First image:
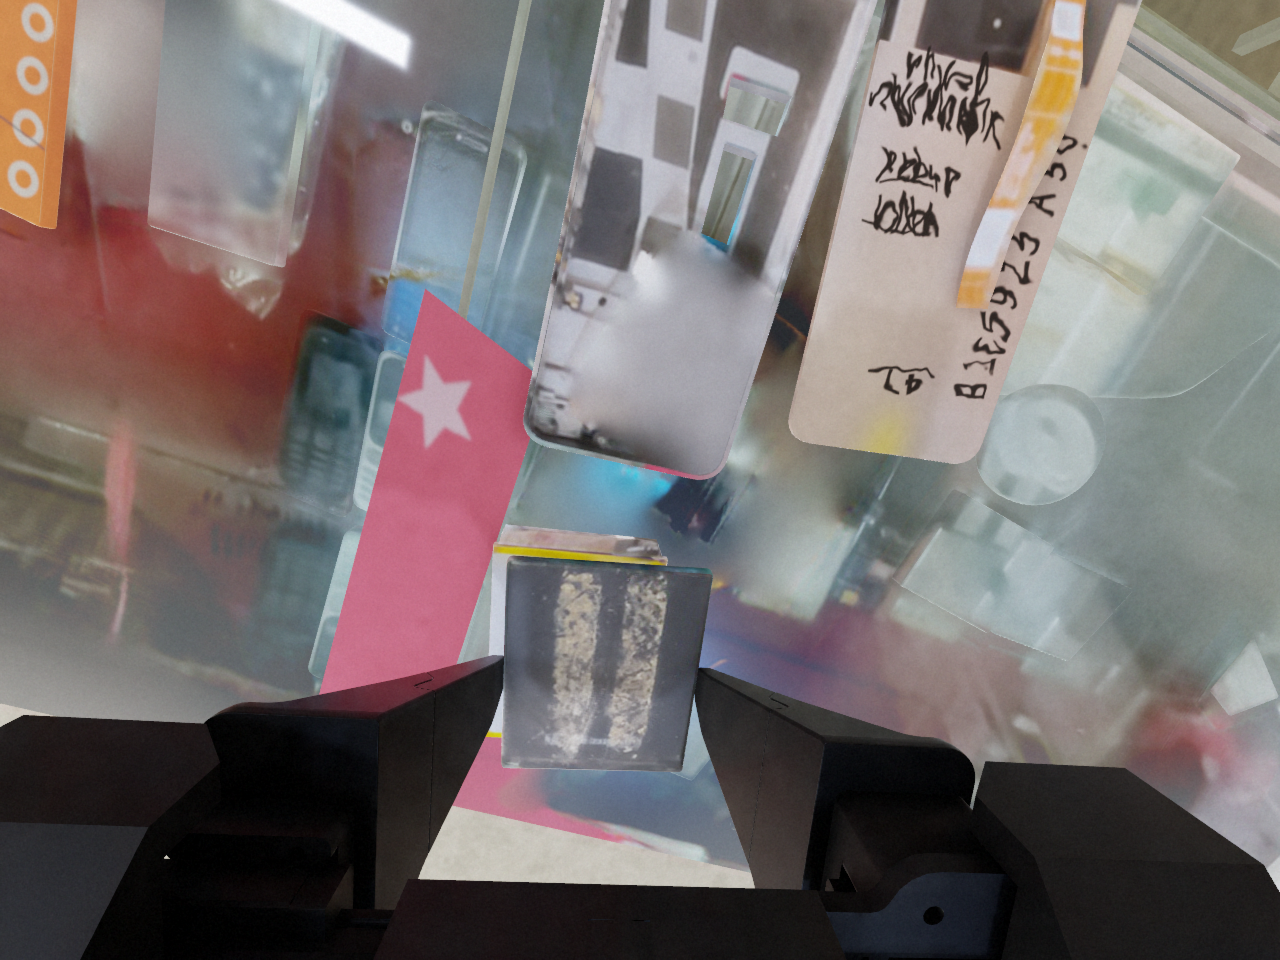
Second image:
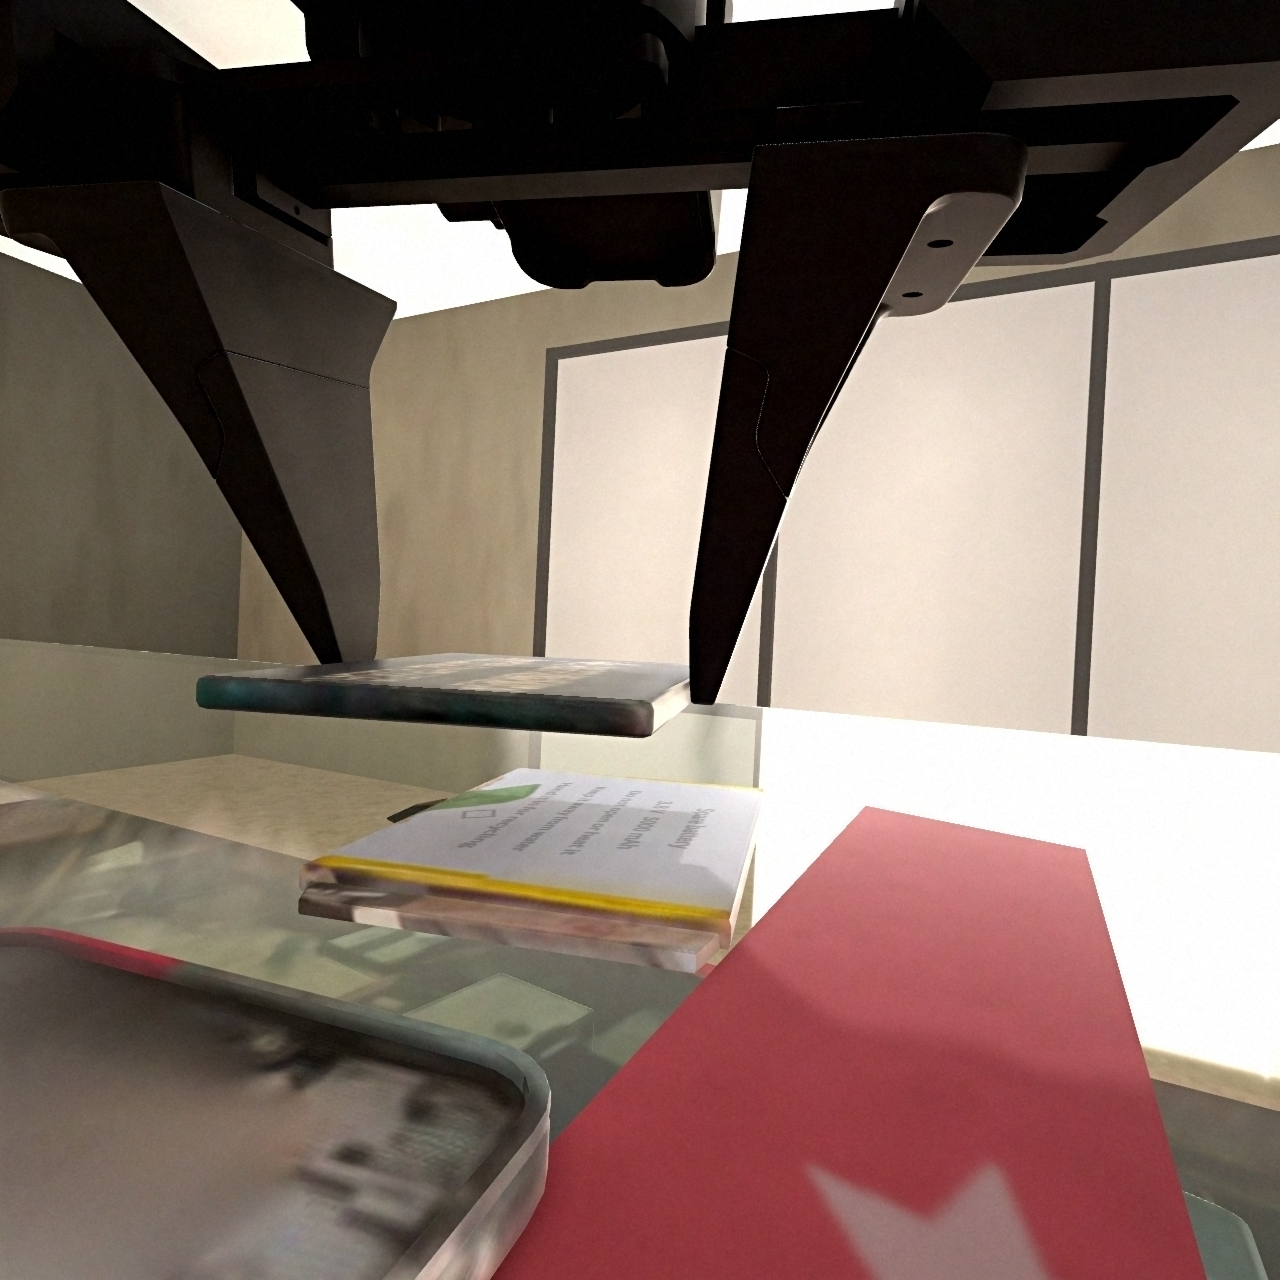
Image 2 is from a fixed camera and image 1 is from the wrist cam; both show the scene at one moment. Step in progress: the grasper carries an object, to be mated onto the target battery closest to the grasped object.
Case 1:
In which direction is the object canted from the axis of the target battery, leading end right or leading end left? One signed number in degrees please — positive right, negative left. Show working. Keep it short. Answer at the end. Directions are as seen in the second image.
Leading end at (516,694)
10 mm back along its center line: (517,635)
If it were straight, that would be at (518,635)
The difference has a component of 0.7 px left
At about 5.97 px/mm, that's 0.7 / 5.97 = 0.1 mm
Its rear end leans asin(0.1 / 10) = 1° that way, so its leading end points right
Final answer: 1
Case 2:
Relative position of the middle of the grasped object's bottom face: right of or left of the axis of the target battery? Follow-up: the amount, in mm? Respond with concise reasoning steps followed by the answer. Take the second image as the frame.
Leading end at (516,694), target battery at (589,816)
Gap along the axis ≈ 22.8 mm
Pushed straight on, it lands at (510,828)
Its miss has a component of 79.0 px left
Scale that way ≈ 5.68 px/mm
Offset = 79.0 / 5.68 = 13.9 mm
Final answer: left, 13.9 mm
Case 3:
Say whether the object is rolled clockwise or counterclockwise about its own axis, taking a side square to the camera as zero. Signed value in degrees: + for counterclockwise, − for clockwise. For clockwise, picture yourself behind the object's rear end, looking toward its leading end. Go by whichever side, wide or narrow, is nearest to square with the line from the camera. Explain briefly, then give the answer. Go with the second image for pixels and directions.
Across its leading end, its midline runs from (354,685) to (693,704)
Square to the camera, that would run from (328,691) to (689,697)
So it's rolled about 20° clockwise
Final answer: -20
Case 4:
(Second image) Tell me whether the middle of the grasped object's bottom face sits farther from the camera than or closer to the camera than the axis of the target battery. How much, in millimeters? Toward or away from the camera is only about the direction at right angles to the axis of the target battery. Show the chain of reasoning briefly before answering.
The second image: leading end at (516,694), target battery at (589,816)
The first image: leading end at (602,667), target battery at (571,653)
Let g be the gap along the axis, d the offset away from the second image's camera, and s the offset to the right in the second image
s ≈ -13.9 mm
In the second image it looks 19.7 mm out along the axis: 0.97 g + 0.24 d + 0.01 s = 19.7
In the first image it looks 3.3 mm out along the axis: 0.61 g + 0.75 d + 0.26 s = 3.3
Solving: g = 22.7 mm, d = -9.3 mm
Final answer: closer, 9.3 mm
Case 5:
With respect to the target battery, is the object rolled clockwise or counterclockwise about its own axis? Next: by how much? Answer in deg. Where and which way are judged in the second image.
counterclockwise, 1 deg
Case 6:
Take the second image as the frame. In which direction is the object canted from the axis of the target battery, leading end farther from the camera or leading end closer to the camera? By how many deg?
farther, 1 deg
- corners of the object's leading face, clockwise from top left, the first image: (508,553), (711,565), (680,762), (502,759)
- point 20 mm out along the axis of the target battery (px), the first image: (567,693)
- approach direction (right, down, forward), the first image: [-0.06, -0.31, 0.95]
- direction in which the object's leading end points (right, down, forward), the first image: [-0.07, -0.29, 0.95]
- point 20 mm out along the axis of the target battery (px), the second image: (594,708)
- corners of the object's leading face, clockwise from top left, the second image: (188,709), (448,671), (715,685), (651,740)
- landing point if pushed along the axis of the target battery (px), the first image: (602,625)
